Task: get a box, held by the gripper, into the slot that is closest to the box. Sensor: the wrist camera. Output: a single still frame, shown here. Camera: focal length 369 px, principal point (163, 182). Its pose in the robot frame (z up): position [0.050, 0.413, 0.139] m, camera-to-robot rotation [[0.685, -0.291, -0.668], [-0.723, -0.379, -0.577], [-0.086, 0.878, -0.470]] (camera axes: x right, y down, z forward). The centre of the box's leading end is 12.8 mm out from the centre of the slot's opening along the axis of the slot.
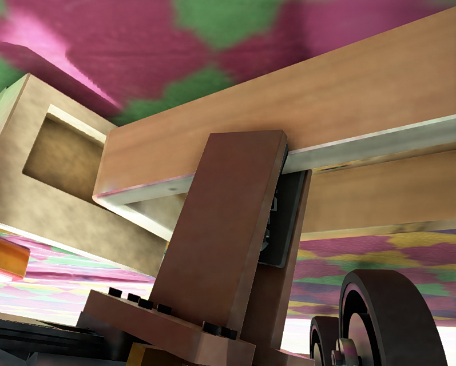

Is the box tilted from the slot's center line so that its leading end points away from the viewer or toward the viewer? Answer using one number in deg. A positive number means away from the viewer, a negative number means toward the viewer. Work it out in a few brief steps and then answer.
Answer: If it were straight, the box would be seen about 37° from end-on
It's seen about 51° from end-on
Its tail end leans 51 - 37 = 14° away from the viewer, so its leading end points toward the viewer
Answer: -14
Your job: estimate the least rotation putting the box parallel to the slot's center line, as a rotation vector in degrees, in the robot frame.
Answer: [-3, -13, 9]
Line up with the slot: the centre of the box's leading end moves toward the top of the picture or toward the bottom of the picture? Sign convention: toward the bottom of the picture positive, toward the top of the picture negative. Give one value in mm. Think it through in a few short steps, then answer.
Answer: Leading end at (147, 197), slot at (105, 172)
Gap along the axis ≈ 12.8 mm
Pushed straight in, it lands at (134, 197)
Its miss has a component of 26.5 px toward the bottom of the picture
Scale that way ≈ 1.75 px/mm
Offset = 26.5 / 1.75 = 15.1 mm
Answer: -15.1
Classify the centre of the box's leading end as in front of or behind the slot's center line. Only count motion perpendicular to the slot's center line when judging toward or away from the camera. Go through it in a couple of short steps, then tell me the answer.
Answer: Leading end at (147, 197), slot at (105, 172)
Gap along the axis ≈ 12.8 mm
Pushed straight in, it lands at (134, 197)
Its miss has a component of 27.0 px away from the viewer
Scale that way ≈ 1.48 px/mm
Offset = 27.0 / 1.48 = 18.2 mm
Answer: behind
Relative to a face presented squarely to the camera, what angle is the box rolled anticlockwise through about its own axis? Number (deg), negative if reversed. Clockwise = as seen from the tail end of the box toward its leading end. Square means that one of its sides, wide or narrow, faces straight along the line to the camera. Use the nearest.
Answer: -30
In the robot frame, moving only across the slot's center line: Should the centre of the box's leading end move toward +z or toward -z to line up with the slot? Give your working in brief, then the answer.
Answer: Move toward the bottom of the picture ≈ -15.1 mm, along [-0.25, -0.42, 0.87]
Move away from the viewer ≈ -18.2 mm, along [0.12, -0.91, -0.40]
z: -15.1 × 0.87 + -18.2 × -0.4 = -5.9 mm
Answer: -z
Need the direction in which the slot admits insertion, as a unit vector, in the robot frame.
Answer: [-0.96, 0.00, -0.28]
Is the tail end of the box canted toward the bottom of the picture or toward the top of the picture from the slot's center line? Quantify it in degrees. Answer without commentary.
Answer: 7° up
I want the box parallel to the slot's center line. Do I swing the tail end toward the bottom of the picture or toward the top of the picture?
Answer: down
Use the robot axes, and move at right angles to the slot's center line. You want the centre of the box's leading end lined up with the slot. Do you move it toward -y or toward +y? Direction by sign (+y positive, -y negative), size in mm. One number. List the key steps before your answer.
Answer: Move toward the bottom of the picture ≈ -15.1 mm, along [-0.25, -0.42, 0.87]
Move away from the viewer ≈ -18.2 mm, along [0.12, -0.91, -0.40]
y: -15.1 × -0.42 + -18.2 × -0.91 = 22.9 mm
Answer: 22.9
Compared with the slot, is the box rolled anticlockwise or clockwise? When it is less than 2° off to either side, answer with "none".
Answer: none
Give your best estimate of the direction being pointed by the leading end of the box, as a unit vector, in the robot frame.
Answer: [-0.98, 0.17, -0.06]
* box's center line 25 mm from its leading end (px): (184, 190)
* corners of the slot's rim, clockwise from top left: (50, 103), (169, 172), (151, 230), (21, 173)
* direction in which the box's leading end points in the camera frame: [-0.79, 0.17, 0.59]
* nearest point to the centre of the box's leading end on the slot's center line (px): (118, 171)
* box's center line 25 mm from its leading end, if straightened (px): (177, 197)
